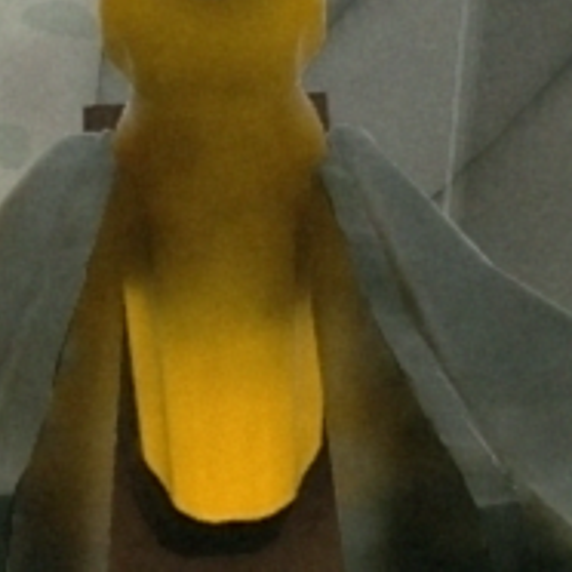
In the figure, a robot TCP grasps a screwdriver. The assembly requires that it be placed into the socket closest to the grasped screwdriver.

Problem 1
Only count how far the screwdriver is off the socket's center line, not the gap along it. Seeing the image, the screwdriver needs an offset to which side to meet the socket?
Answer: The left
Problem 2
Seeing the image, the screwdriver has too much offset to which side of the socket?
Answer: The right
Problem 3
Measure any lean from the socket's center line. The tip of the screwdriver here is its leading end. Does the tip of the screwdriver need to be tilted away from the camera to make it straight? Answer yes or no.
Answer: yes
